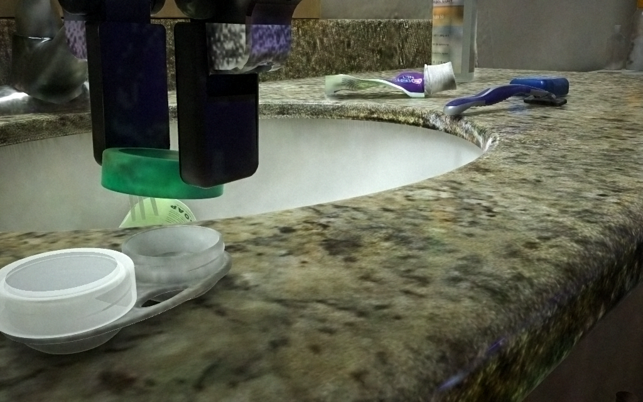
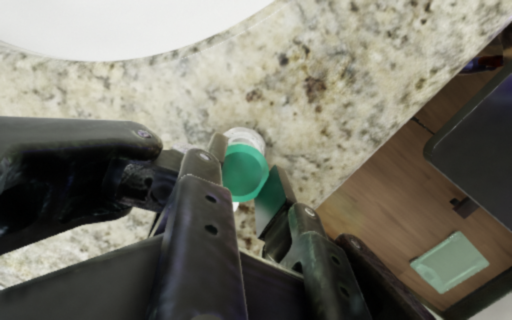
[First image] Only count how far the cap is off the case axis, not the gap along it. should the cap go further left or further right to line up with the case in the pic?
further right
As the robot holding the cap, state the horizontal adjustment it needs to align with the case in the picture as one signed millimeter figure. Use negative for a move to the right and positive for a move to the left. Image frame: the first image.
-1 mm
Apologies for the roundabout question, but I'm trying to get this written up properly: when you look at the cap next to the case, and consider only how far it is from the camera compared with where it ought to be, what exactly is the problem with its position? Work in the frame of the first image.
It's too close to the camera
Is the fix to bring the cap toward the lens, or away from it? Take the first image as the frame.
Away from the lens, 2 mm.
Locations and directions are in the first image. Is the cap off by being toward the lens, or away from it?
Toward the lens, 2 mm.
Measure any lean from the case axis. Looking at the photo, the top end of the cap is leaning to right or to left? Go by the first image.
right
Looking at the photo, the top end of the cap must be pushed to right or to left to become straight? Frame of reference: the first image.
left
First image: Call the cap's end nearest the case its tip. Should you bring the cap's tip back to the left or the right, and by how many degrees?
The right, 9°
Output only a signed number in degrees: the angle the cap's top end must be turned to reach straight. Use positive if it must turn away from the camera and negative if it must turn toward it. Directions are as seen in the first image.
-5
